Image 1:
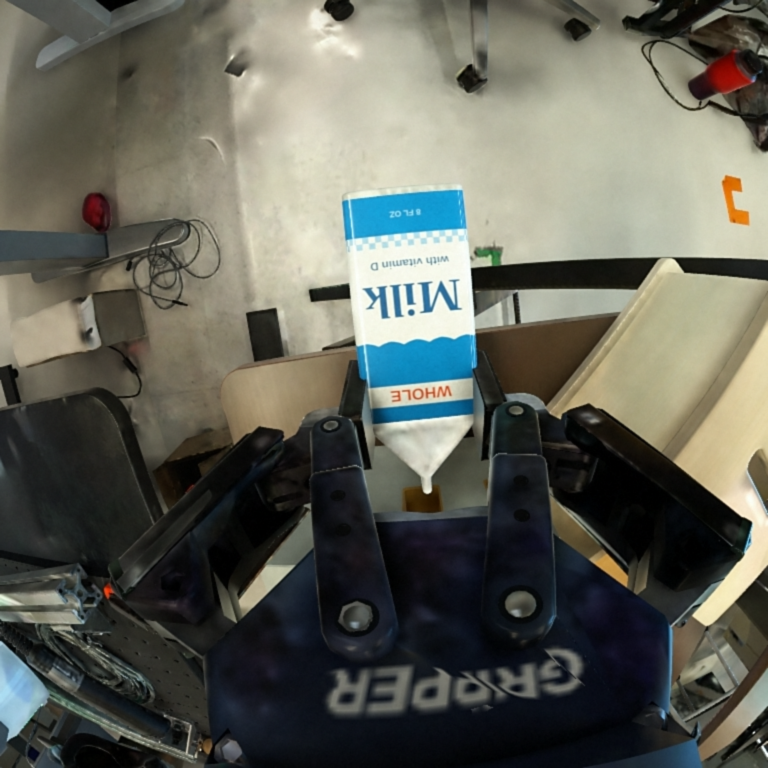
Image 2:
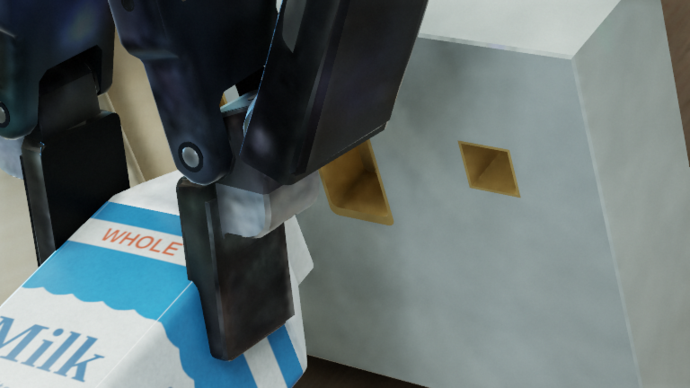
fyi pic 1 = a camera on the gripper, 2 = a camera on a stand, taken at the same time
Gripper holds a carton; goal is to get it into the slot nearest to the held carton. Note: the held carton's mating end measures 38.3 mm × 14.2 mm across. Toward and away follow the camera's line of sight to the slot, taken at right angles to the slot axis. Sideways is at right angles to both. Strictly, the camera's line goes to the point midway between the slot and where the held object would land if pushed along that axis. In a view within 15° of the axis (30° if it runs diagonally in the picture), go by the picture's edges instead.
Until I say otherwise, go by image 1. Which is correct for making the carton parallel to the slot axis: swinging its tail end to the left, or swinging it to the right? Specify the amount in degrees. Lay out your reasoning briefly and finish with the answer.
Leading end at (423, 471)
50 mm back along its center line: (413, 349)
If it were straight, that would be at (412, 350)
The difference has a component of 1.5 px to the right
At about 2.73 px/mm, that's 1.5 / 2.73 = 0.5 mm
Its tail end leans asin(0.5 / 50) = 1° that way, so its leading end points to the left
So: 1° left
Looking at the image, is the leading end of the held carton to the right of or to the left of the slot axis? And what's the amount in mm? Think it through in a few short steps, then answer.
Leading end at (423, 471), slot at (422, 512)
Gap along the axis ≈ 18.8 mm
Pushed straight in, it lands at (427, 509)
Its miss has a component of 4.5 px to the right
Scale that way ≈ 2.36 px/mm
Offset = 4.5 / 2.36 = 1.9 mm
So: 1.9 mm right
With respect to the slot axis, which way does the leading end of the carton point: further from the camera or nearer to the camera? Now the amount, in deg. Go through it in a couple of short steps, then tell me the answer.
If it were straight, the carton would be seen about 61° from end-on
It's seen about 62° from end-on
Its tail end leans 62 - 61 = 1° further from the camera, so its leading end points nearer to the camera
So: 1° nearer
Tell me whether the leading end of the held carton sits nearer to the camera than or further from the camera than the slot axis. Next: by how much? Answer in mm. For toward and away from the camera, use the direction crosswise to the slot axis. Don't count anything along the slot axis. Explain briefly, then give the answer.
Image 1: leading end at (423, 471), slot at (422, 512)
Image 2: leading end at (286, 198), slot at (339, 140)
Let g be the gap along the axis, d the offset away from image 1's camera, and s the offset to the right in image 1
s ≈ 1.9 mm
In image 1 it looks 16.6 mm out along the axis: 0.82 g + 0.57 d = 16.6
In image 2 it looks 0.1 mm across the axis (right is positive): 0.72 d - 0.69 s = 0.1
Solving: g = 18.9 mm, d = 2.0 mm
So: 2.0 mm further
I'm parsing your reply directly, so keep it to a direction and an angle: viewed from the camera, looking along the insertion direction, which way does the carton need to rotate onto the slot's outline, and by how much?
clockwise 2°
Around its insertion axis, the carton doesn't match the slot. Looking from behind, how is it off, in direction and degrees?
Counter-clockwise by 2°
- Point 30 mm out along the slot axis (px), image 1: (417, 449)
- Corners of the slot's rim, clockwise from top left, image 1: (404, 489), (437, 487), (445, 539), (404, 543)
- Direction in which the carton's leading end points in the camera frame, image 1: [0.10, 0.96, 0.26]
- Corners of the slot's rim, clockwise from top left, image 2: (286, 60), (346, 70), (389, 218), (332, 206)
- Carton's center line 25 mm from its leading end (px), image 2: (217, 274)
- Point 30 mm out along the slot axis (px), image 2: (260, 225)
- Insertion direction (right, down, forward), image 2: [0.54, -0.60, 0.59]
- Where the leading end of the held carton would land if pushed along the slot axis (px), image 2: (334, 146)
